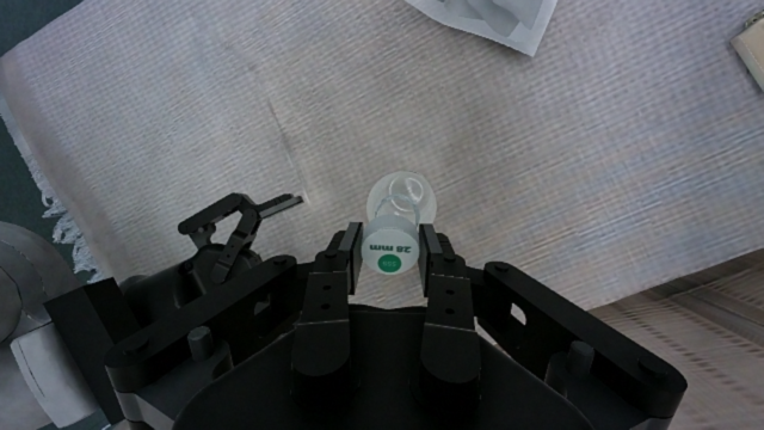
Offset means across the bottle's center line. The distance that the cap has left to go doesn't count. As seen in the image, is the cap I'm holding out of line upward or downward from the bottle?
downward
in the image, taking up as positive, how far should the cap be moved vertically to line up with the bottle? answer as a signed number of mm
+4.9 mm
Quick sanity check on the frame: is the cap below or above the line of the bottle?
Below
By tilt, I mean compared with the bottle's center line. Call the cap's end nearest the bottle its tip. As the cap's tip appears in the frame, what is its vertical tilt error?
Tip tilted up
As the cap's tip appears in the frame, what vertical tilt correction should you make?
Tip tilted down
